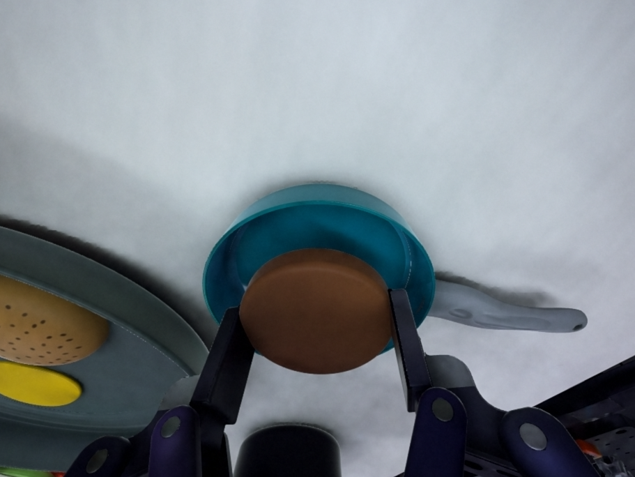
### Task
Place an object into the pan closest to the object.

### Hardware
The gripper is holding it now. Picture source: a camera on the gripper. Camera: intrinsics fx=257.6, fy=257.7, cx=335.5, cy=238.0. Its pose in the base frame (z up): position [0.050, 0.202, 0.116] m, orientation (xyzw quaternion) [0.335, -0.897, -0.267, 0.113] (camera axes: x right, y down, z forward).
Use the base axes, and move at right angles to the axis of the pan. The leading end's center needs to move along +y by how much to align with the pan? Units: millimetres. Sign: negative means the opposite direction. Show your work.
Move right ≈ 0.9 mm, along [-0.79, -0.62, 0.00]
Move to the far side ≈ 8.0 mm, along [-0.62, 0.79, 0.00]
y: 0.9 × -0.62 + 8.0 × 0.79 = 5.8 mm
Answer: 5.8
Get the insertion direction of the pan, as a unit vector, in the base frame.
[0.00, 0.00, -1.00]
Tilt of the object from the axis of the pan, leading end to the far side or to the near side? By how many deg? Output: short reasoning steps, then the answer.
Leading end at (318, 305)
10 mm back along its center line: (317, 323)
If it were straight, that would be at (318, 324)
The difference has a component of 0.9 px to the near side
At about 1.53 px/mm, that's 0.9 / 1.53 = 0.6 mm
Its back end leans asin(0.6 / 10) = 3° that way, so its leading end points to the far side
Answer: Far side, 3 deg
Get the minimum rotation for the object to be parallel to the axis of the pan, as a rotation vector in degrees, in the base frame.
[-2, -3, 0]
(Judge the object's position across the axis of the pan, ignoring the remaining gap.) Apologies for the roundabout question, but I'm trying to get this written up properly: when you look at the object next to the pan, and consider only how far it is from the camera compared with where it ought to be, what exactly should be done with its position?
Move it farther from the camera
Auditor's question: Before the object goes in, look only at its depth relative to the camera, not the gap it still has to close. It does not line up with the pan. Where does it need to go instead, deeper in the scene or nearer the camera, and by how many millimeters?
Deeper in the scene, 8.0 mm
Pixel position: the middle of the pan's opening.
(321, 303)
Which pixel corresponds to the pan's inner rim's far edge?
(318, 365)
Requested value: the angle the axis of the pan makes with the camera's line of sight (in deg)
48 deg
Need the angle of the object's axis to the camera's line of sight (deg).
45 deg
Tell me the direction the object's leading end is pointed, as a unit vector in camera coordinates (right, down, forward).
[0.00, -0.50, 0.87]
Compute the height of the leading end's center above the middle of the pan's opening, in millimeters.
8.5 mm
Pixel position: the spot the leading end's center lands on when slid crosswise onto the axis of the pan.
(320, 317)
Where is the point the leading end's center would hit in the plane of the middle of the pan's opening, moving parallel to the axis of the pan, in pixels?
(319, 292)
